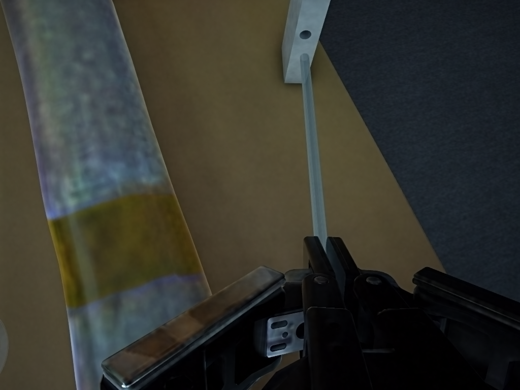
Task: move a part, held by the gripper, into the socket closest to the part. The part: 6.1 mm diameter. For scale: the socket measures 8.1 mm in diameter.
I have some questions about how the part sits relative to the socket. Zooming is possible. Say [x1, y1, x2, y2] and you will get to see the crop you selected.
[260, 0, 370, 110]
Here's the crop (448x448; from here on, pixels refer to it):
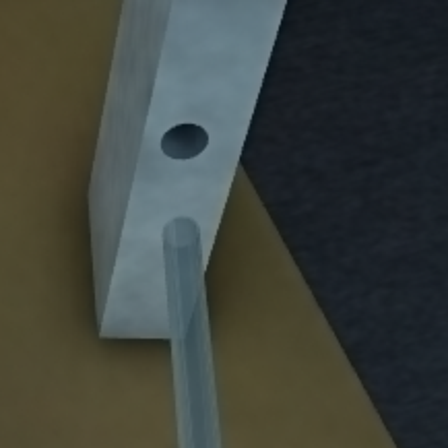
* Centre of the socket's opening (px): (184,141)
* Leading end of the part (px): (180,232)
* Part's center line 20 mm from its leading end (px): (187,310)
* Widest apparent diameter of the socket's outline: 49 px
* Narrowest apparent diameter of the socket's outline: 35 px
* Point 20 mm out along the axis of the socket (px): (193,236)
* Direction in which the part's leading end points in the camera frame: [0.01, -0.83, 0.56]
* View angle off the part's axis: 36°
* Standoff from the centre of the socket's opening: 18.8 mm
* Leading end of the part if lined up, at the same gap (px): (193,230)
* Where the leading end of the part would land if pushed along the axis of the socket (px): (172,143)
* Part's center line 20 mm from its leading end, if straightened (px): (190,331)

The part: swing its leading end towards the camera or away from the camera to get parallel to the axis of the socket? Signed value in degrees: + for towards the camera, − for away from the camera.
+13

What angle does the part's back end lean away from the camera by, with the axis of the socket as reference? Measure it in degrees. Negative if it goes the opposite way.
-13
